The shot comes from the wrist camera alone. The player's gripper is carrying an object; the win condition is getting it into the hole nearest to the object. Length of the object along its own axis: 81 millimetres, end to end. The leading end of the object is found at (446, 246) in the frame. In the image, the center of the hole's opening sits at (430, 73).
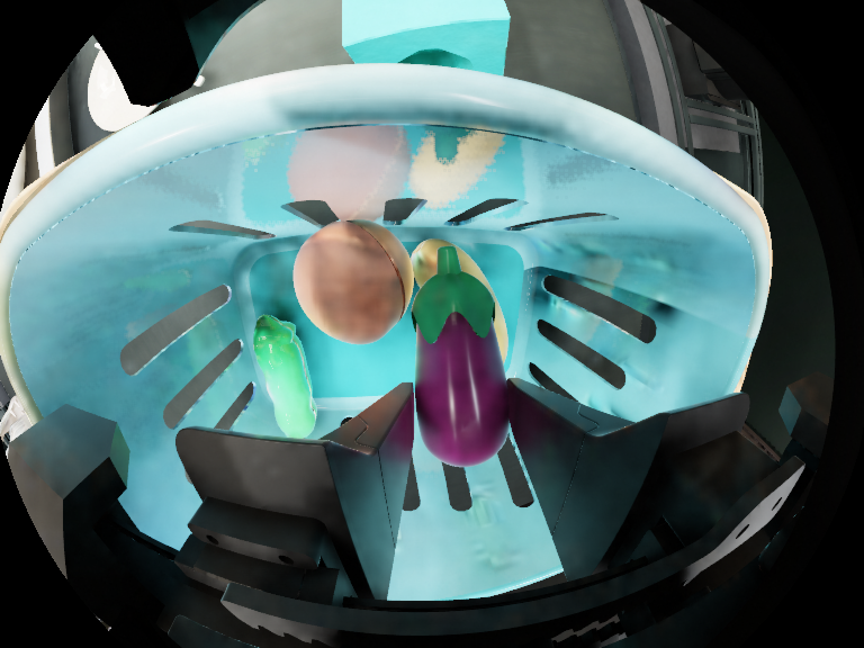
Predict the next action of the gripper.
Shift the object 0.002 m right and 0.002 m closer to the camera. Then push it straight in.
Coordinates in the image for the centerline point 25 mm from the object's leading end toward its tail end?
(454, 321)
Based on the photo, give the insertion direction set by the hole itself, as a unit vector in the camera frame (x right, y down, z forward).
[-0.12, -0.97, -0.19]
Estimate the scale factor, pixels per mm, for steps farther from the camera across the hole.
1.5
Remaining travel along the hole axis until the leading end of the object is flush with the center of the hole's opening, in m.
0.064 m
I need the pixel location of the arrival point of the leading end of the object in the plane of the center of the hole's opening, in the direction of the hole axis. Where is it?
(423, 76)
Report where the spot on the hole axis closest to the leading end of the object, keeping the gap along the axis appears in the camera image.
(453, 245)
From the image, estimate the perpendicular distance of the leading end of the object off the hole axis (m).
0.003
